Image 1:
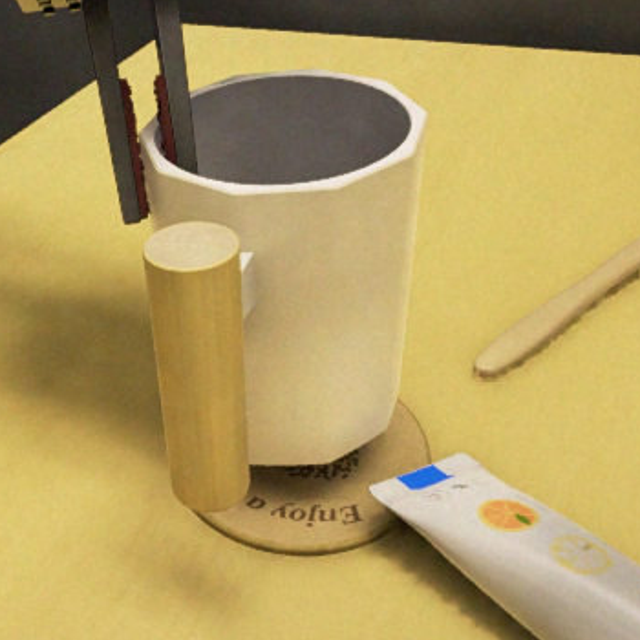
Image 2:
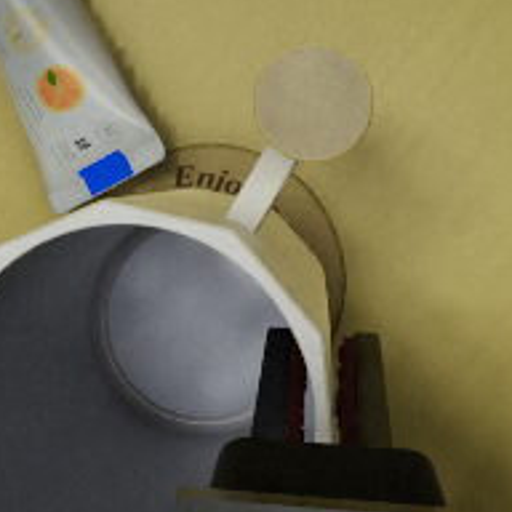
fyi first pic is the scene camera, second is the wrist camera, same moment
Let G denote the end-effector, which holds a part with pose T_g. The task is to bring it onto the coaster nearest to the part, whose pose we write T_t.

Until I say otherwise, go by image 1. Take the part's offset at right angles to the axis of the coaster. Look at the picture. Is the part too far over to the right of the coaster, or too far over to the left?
left

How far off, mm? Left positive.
4.9 mm

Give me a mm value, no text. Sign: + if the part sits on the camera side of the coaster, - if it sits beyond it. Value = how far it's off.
-6.8

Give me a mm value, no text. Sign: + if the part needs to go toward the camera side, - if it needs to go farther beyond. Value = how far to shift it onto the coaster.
6.8
